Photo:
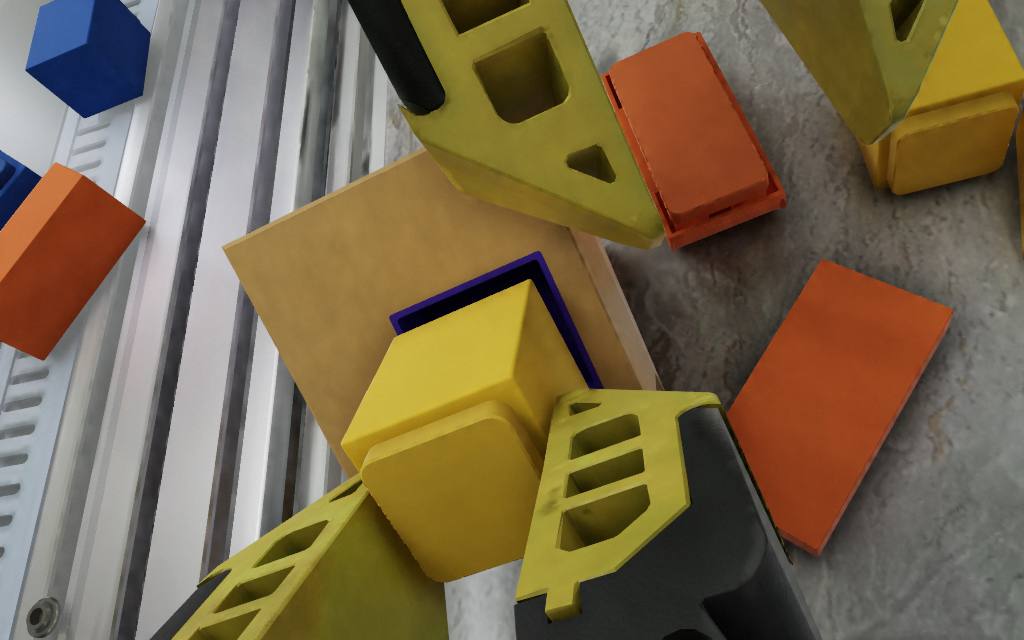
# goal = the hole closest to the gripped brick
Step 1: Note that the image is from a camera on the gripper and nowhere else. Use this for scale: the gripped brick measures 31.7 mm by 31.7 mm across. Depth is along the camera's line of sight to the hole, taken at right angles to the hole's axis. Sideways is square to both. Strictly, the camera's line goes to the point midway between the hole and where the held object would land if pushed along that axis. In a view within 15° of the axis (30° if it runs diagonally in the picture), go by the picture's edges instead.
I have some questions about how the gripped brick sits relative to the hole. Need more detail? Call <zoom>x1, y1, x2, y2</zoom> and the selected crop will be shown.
<zoom>290, 170, 700, 580</zoom>
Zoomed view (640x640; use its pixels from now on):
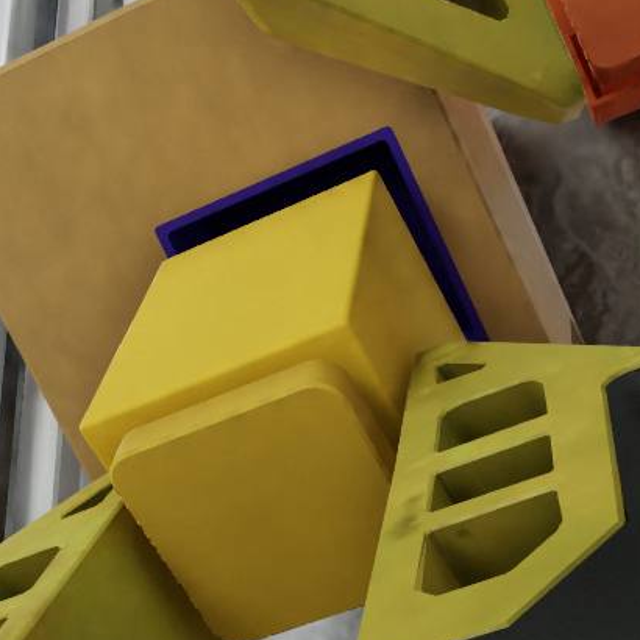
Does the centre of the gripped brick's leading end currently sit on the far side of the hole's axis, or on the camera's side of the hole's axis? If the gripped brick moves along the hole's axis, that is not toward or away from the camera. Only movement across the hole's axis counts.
far side
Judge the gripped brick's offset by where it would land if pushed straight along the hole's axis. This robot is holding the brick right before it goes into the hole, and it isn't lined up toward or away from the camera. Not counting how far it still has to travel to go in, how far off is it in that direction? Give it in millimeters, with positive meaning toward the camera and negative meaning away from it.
-1.5 mm
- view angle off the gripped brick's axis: 30°
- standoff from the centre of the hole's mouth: 3.0 mm
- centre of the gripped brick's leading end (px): [322, 315]
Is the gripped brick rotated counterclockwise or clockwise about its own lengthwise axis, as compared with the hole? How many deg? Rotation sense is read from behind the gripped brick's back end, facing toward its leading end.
0°
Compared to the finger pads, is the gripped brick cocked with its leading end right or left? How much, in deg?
right, 1°
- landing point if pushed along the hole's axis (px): [326, 308]
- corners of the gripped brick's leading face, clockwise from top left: [160, 261], [376, 168], [482, 369], [274, 446]
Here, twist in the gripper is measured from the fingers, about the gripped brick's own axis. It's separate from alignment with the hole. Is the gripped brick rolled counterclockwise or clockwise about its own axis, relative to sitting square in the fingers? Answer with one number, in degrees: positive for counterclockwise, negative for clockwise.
+1
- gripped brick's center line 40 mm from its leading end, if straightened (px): [257, 448]
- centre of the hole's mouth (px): [325, 296]
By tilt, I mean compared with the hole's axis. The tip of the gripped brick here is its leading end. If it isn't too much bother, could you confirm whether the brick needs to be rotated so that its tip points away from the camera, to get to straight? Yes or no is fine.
Yes
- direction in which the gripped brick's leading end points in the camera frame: [0.10, -0.43, 0.90]
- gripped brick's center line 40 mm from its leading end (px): [278, 503]
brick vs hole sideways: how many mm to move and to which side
0.7 mm, left
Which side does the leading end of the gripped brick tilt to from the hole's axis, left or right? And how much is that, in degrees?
left, 6°
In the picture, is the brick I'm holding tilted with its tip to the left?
Yes
